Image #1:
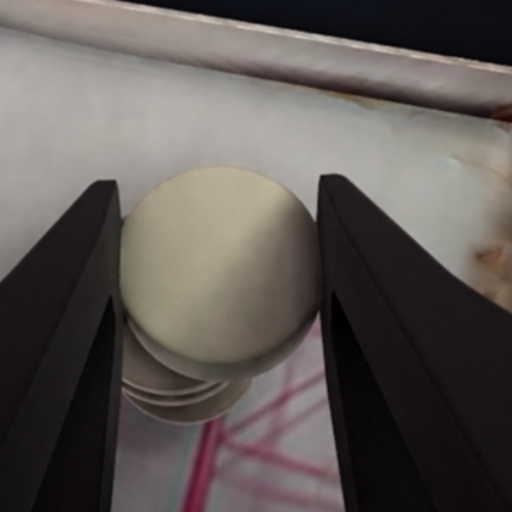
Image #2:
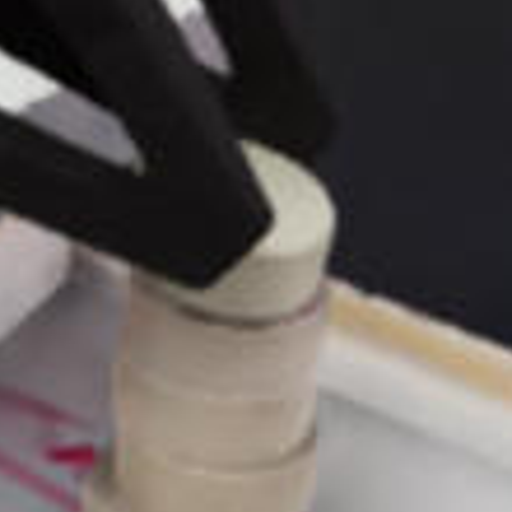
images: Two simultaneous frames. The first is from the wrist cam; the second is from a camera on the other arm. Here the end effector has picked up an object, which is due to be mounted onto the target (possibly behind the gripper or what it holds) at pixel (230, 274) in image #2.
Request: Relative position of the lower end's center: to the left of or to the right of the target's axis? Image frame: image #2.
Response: left
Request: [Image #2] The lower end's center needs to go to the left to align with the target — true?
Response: no
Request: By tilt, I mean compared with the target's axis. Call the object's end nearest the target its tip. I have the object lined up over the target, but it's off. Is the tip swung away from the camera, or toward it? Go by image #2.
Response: Away from the camera.
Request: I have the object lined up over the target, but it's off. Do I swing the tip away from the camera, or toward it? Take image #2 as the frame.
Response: Toward the camera.
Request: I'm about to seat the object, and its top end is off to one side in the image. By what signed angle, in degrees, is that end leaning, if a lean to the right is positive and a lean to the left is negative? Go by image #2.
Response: 9.2°
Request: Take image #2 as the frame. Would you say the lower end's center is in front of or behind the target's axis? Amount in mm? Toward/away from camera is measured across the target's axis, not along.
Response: 7 mm in front
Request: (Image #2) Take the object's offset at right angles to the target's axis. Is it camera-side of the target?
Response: Yes.
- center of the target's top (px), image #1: (168, 293)
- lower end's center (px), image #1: (219, 285)
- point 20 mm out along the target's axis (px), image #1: (159, 266)
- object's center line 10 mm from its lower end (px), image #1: (219, 258)
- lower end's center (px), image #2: (215, 258)
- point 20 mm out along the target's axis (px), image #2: (244, 136)
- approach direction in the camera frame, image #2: [-0.08, 0.96, 0.28]
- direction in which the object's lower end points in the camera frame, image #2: [-0.23, 0.91, 0.33]
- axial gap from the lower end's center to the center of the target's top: 6 mm
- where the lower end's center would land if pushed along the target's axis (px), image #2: (211, 299)
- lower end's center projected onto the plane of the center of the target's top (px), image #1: (220, 292)
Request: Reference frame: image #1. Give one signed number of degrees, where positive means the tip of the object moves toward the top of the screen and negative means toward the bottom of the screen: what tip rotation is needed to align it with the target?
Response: 9.6
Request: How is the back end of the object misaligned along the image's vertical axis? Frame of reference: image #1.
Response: Tilted up
